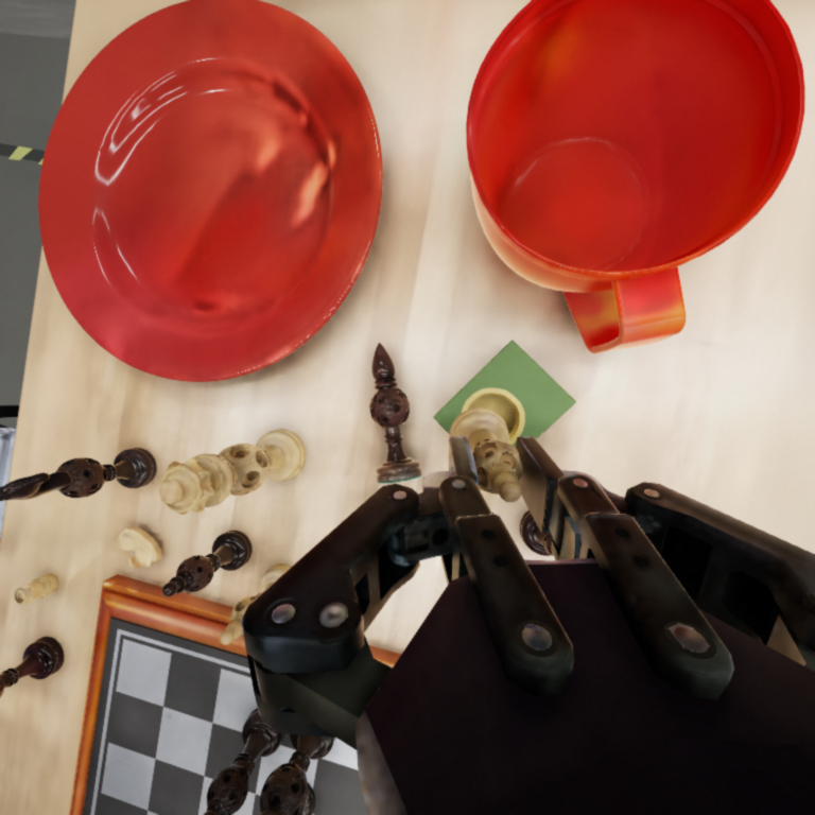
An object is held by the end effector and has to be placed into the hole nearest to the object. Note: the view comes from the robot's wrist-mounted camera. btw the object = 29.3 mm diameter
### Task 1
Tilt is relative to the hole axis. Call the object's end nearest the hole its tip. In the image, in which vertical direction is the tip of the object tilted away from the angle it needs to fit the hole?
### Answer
Up

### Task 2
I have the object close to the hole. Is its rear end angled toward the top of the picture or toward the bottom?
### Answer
Bottom

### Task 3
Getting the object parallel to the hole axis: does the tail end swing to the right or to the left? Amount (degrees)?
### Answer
left, 8°

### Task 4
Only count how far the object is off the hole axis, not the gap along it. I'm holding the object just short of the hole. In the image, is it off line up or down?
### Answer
down

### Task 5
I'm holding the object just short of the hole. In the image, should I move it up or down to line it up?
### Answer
up

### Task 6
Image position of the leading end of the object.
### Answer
(477, 434)

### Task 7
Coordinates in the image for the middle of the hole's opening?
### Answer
(492, 419)

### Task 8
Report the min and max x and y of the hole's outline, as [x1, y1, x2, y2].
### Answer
[465, 393, 519, 444]

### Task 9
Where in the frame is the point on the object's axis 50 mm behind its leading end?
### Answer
(500, 476)

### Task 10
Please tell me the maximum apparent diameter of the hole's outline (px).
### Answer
54 px

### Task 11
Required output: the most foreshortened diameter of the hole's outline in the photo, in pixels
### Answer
52 px

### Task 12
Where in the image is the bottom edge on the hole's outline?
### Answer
(492, 445)

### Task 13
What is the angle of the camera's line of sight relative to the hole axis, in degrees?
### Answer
5°

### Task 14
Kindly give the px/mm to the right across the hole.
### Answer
1.8

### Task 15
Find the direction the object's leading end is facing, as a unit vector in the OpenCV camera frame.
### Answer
[0.01, -0.25, 0.97]

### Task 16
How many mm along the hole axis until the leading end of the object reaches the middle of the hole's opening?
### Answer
Can't tell exactly when looking along the axis: about 19 to 42 mm. A look from the side would help.

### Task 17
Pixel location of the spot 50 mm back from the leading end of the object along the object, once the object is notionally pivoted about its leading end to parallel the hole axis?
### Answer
(481, 446)

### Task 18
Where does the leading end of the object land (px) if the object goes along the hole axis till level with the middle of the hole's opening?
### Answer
(476, 430)
